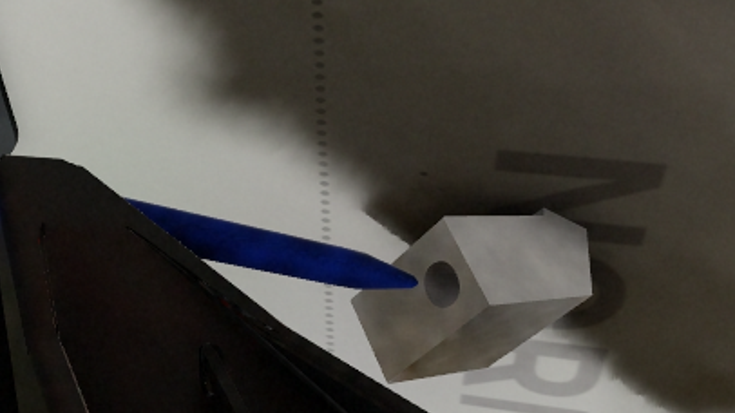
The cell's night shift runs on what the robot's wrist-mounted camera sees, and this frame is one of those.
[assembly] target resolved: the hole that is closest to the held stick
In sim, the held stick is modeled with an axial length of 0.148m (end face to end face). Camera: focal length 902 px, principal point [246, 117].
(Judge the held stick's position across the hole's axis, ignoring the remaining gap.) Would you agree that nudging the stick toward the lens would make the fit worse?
Yes

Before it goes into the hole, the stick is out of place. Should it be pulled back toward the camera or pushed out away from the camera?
Pushed out

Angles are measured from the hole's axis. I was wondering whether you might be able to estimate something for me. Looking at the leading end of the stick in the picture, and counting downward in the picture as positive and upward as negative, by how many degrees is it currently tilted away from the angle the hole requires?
+12°

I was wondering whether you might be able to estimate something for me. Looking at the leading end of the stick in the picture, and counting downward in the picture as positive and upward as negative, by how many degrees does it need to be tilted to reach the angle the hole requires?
-12°

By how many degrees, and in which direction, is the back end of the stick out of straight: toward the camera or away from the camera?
4°, away from the camera

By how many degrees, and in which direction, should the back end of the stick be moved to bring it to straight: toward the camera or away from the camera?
4°, toward the camera

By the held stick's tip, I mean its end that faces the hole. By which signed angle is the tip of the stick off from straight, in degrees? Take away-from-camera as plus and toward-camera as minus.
-4°

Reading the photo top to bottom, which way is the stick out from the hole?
Toward the top

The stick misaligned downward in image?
No

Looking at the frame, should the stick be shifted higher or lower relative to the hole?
Lower
